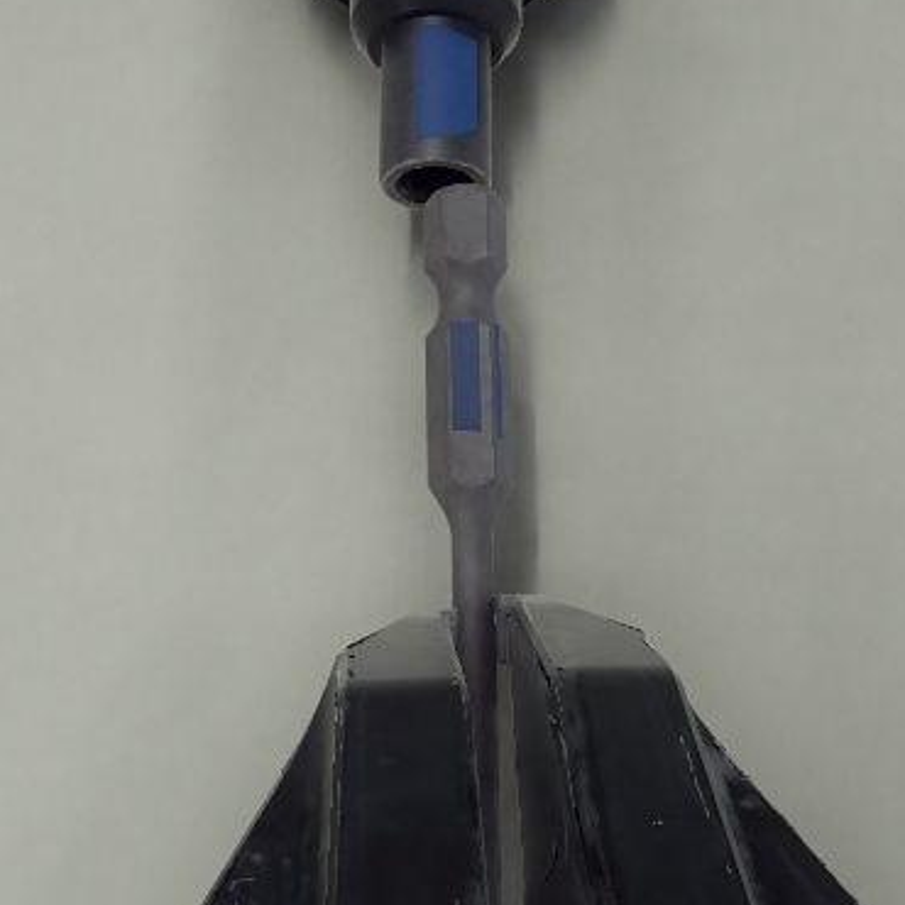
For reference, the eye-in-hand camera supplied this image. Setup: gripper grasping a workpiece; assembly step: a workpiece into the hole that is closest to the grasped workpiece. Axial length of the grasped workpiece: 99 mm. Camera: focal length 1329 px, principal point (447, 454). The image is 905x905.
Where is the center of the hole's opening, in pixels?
(435, 186)
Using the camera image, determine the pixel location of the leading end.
(464, 195)
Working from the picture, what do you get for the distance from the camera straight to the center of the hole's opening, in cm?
12.5 cm
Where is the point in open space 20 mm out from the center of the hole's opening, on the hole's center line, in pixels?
(435, 392)
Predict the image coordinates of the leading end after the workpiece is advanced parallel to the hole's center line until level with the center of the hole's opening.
(463, 147)
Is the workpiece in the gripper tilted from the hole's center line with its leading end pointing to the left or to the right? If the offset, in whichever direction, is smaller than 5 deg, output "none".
none
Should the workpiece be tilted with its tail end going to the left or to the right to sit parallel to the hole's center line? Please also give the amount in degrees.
1 deg left
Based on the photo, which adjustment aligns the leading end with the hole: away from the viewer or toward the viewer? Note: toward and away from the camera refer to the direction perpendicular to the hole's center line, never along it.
Away
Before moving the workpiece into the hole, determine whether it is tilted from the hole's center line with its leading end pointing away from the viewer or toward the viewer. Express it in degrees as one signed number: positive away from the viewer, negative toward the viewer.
-4
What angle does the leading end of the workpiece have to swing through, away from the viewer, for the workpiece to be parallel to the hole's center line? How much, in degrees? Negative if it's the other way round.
4
